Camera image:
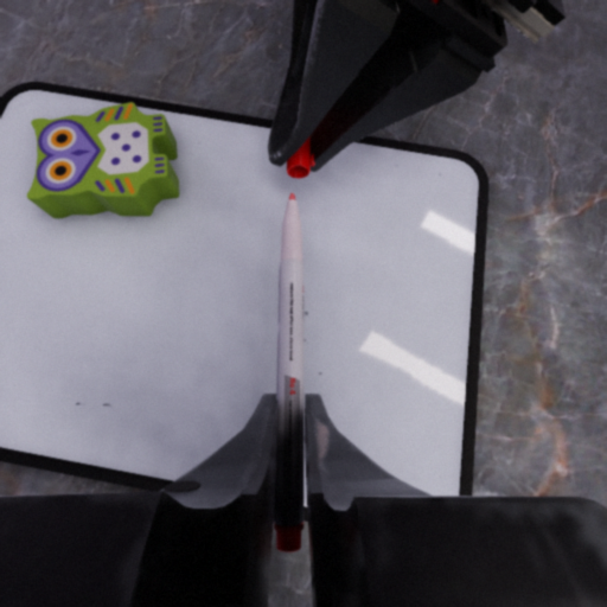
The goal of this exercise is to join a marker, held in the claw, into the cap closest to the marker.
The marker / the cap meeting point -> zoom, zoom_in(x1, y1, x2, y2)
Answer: zoom_in(250, 140, 370, 260)
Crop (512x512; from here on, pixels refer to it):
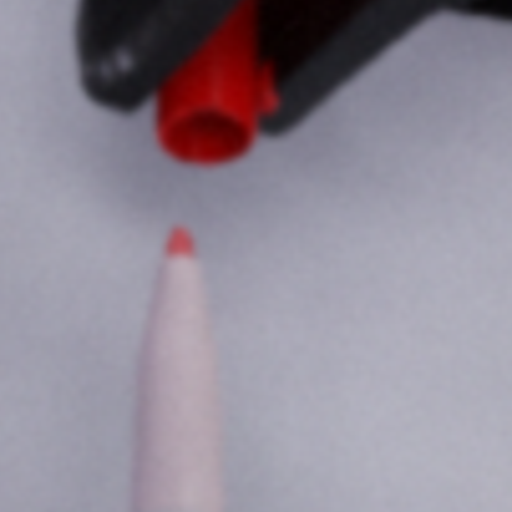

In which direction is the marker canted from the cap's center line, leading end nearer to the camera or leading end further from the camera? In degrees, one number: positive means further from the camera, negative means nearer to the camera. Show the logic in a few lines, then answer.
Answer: If it were straight, the marker would be seen about 59° from end-on
It's seen about 57° from end-on
Its rear end leans 59 - 57 = 2° nearer to the camera, so its leading end points further from the camera
=> 2

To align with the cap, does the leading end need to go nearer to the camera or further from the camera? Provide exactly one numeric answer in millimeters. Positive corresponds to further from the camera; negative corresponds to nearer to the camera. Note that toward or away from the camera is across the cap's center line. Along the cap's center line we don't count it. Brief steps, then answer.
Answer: Leading end at (180,229), cap at (206,137)
Gap along the axis ≈ 13.0 mm
Pushed straight in, it lands at (180,116)
Its miss has a component of 20.8 px nearer to the camera
Scale that way ≈ 5.71 px/mm
Offset = 20.8 / 5.71 = 3.6 mm
=> 3.6

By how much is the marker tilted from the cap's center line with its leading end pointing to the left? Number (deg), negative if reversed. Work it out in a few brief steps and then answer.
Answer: Leading end at (180,229)
20 mm back along its center line: (178,408)
If it were straight, that would be at (180,412)
The difference has a component of 1.6 px to the left
At about 10.25 px/mm, that's 1.6 / 10.25 = 0.2 mm
Its rear end leans asin(0.2 / 20) = 1° that way, so its leading end points to the right
=> -1

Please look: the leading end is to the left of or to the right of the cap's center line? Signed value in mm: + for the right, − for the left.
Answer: -2.7

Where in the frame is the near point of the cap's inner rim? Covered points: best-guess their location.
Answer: (206,111)

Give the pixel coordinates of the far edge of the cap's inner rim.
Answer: (206,161)

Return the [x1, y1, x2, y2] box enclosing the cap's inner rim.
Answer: [164, 112, 248, 161]

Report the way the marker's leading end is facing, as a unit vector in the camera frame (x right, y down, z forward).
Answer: [0.00, -0.96, 0.29]

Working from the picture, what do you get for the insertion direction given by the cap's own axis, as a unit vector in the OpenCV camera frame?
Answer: [-0.01, -0.97, 0.25]

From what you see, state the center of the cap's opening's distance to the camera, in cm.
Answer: 17.8 cm
